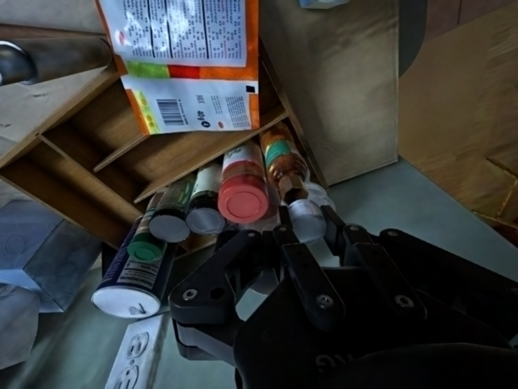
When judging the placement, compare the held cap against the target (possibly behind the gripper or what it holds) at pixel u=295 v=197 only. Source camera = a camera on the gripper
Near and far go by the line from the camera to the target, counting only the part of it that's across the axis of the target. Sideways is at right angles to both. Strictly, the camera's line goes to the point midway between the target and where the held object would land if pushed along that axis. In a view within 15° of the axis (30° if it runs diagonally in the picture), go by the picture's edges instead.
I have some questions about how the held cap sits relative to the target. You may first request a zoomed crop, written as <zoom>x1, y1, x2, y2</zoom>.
<zoom>250, 160, 350, 260</zoom>
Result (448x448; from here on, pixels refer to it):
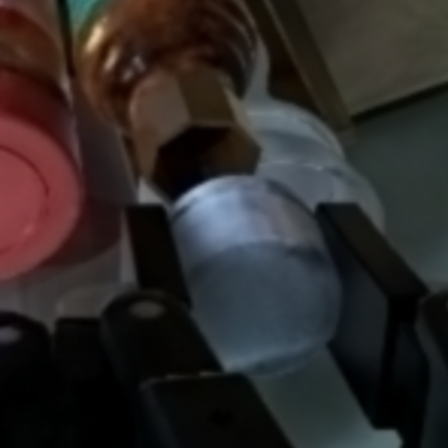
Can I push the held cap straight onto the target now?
No. Swing the held cap's tail end 12 deg away from the camera, pivoting on its leading end. Move the held cap 1.0 mm left and 1.8 mm away from the camera. Then guide it straight on.
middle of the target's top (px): (202, 165)
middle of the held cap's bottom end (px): (235, 248)
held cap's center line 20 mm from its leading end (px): (257, 313)
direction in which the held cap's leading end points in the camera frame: [0.01, -0.43, 0.90]
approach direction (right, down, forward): [-0.07, -0.60, 0.79]
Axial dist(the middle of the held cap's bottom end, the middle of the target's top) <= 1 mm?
no
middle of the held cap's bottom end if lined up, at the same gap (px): (232, 256)
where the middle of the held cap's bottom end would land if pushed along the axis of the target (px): (205, 157)
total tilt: 12 deg
